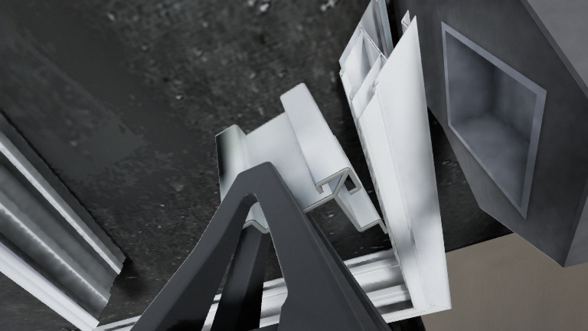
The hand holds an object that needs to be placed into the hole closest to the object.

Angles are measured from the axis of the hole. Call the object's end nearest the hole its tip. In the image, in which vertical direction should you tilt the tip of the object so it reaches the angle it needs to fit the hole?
Down

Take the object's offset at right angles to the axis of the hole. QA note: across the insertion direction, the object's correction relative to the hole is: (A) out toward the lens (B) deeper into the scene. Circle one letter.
B

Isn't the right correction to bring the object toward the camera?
No

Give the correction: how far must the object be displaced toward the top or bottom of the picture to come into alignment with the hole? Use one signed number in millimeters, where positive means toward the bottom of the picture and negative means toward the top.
+1.3 mm

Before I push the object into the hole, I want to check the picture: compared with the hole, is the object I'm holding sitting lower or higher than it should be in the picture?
higher
